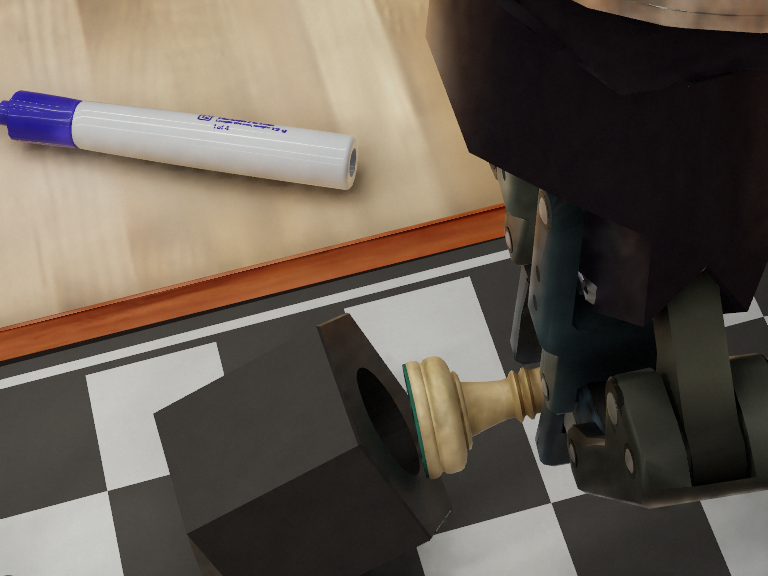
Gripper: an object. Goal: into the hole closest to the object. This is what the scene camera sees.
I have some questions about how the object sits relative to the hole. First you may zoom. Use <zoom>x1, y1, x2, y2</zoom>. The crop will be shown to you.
<zoom>300, 260, 590, 550</zoom>
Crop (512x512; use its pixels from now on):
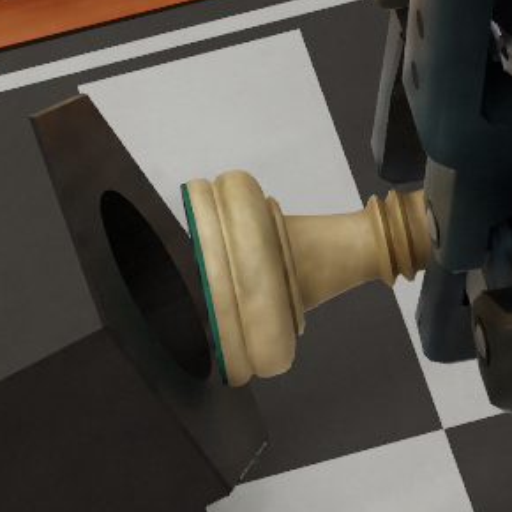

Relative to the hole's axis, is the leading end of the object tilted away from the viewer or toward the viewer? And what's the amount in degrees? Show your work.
If it were straight, the object would be seen about 77° from end-on
It's seen about 90° from end-on
Its rear end leans 90 - 77 = 13° away from the viewer, so its leading end points toward the viewer
=> toward, 13 degrees

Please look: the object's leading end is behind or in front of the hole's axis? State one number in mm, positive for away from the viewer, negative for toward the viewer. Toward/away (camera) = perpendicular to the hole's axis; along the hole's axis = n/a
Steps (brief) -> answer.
Leading end at (199, 286), hole at (156, 283)
Gap along the axis ≈ 5.7 mm
Pushed straight in, it lands at (162, 306)
Its miss has a component of 5.2 px toward the viewer
Scale that way ≈ 1.87 px/mm
Offset = 5.2 / 1.87 = 2.8 mm
=> -2.8

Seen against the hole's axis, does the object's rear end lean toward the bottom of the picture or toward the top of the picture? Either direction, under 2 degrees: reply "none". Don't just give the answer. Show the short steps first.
Leading end at (199, 286)
20 mm back along its center line: (348, 252)
If it were straight, that would be at (333, 218)
The difference has a component of 37.8 px toward the bottom of the picture
At about 7.7 px/mm, that's 37.8 / 7.7 = 4.9 mm
Its rear end leans asin(4.9 / 20) = 14° that way, so its leading end points toward the top of the picture
=> down

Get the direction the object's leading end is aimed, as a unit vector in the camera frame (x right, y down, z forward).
[-0.97, 0.23, 0.00]

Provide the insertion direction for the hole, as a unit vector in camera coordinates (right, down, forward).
[-0.86, 0.46, 0.21]
